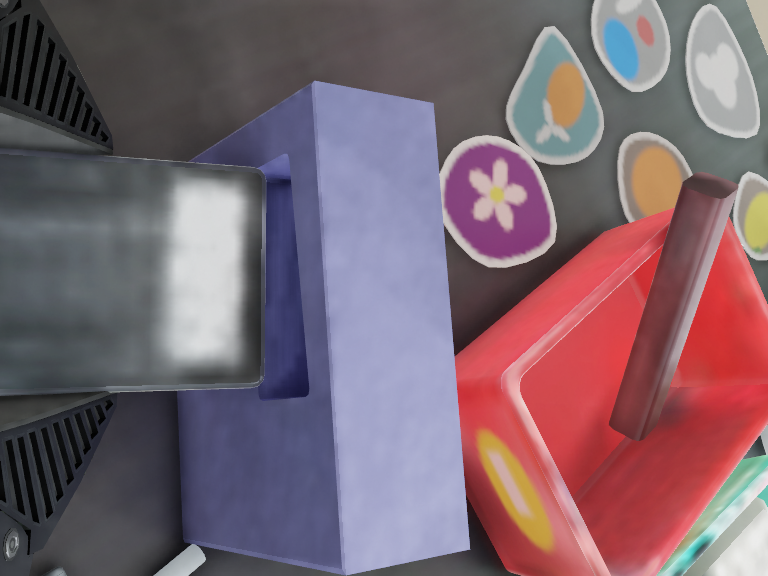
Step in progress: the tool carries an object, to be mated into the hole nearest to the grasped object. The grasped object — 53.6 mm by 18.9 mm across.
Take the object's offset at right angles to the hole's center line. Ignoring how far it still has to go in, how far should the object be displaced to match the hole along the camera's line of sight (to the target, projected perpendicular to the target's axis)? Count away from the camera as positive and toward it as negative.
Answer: -6 mm
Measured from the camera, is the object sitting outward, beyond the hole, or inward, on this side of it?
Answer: Outward
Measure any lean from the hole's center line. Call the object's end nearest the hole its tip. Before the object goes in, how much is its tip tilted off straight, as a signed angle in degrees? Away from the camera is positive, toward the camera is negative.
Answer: -12°
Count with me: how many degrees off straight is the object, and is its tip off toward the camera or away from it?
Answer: 12 degrees, toward the camera.
